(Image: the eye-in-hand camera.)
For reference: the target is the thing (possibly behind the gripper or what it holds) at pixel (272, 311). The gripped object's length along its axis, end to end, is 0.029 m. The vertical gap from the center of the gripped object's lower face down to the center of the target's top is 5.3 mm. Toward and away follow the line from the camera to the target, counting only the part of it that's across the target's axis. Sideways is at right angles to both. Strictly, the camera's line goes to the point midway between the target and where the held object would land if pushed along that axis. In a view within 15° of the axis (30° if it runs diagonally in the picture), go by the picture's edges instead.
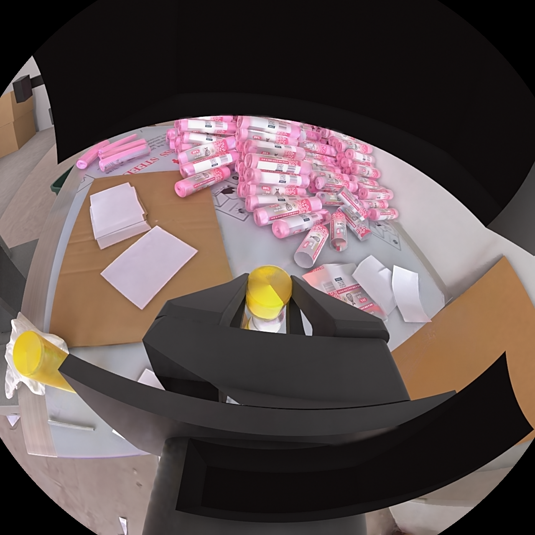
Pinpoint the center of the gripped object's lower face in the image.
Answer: [265, 302]
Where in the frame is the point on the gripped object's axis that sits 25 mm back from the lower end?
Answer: [269, 287]
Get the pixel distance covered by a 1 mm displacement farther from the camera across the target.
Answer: 1.3
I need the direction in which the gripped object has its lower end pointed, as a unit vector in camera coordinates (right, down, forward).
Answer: [-0.10, 0.47, 0.88]
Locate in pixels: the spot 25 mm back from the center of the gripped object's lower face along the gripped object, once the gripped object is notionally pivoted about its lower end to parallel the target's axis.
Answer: [275, 281]
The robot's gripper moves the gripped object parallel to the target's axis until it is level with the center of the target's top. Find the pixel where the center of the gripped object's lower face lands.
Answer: [263, 305]
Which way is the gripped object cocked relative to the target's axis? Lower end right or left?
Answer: right
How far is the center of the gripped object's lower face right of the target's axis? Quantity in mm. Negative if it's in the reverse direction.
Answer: -7.3
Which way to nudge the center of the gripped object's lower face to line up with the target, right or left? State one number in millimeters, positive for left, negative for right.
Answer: -7.3
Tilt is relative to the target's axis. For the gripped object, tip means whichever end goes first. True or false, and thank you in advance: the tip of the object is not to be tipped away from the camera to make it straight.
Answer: True
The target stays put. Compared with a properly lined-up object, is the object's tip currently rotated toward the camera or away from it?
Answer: The tip is rotated 13° away from the camera.
